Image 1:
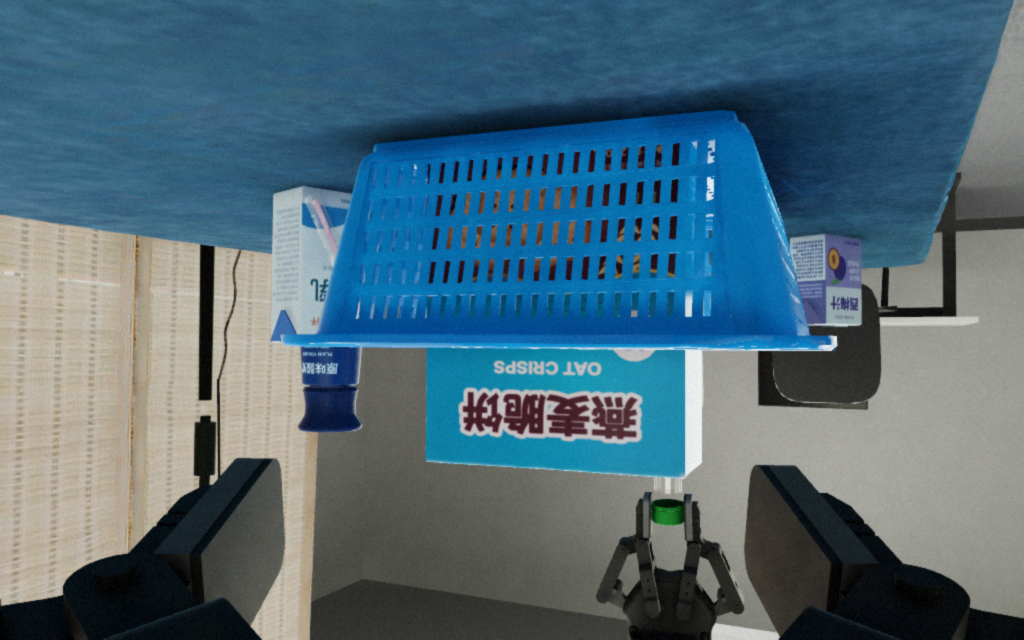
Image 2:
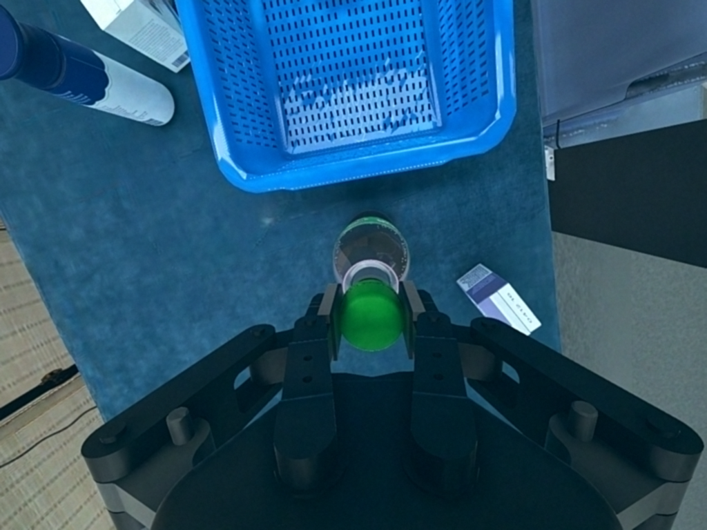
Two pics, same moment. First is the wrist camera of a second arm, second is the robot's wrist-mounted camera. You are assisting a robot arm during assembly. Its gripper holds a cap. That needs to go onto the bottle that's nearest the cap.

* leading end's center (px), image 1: (667, 503)
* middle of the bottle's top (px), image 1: (667, 491)
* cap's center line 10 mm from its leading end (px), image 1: (668, 514)
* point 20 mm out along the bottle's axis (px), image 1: (667, 513)
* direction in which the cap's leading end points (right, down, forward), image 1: [-0.03, -1.00, -0.04]
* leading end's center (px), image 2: (370, 307)
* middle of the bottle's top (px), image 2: (370, 297)
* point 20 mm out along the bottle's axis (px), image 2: (370, 311)
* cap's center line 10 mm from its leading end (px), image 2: (371, 317)
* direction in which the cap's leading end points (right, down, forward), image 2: [0.03, -0.32, 0.95]
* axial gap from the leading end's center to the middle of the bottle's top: 11.1 mm
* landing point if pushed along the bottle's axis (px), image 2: (370, 299)
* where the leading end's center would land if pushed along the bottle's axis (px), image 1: (667, 491)
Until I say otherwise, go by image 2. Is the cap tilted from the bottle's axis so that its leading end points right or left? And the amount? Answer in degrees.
1° left
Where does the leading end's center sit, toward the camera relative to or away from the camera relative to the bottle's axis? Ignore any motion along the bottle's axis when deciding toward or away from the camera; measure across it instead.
away
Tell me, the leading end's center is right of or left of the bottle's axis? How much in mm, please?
0.0 mm
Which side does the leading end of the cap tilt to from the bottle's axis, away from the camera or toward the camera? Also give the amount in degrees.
4° toward
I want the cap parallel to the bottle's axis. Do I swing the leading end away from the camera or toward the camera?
away
